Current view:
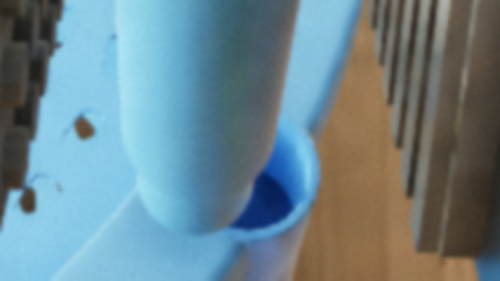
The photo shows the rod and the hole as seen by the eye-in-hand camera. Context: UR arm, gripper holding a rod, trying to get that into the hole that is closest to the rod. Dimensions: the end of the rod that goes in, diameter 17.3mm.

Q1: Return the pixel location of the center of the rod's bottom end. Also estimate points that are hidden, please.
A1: (195, 179)
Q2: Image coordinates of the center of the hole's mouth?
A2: (247, 166)
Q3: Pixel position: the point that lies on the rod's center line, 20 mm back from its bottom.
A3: (199, 121)
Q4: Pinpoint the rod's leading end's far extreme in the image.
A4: (200, 124)
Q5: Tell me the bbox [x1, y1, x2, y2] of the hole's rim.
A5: [185, 107, 309, 230]
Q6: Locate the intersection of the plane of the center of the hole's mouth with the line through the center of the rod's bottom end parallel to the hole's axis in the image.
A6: (194, 200)
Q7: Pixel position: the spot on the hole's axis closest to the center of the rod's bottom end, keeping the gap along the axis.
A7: (250, 144)
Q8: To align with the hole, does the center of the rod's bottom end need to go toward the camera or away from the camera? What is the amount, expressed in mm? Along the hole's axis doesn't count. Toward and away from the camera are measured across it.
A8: Away, 6.0 mm
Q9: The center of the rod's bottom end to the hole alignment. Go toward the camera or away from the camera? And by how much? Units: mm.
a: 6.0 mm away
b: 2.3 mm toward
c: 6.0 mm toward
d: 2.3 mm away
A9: a
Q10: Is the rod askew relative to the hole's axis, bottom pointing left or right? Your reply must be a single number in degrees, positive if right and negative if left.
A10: -1
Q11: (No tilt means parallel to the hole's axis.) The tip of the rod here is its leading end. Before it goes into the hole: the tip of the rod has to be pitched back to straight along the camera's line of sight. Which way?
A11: Away from the lens
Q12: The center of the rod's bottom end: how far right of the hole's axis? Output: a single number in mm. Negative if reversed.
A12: -7.8
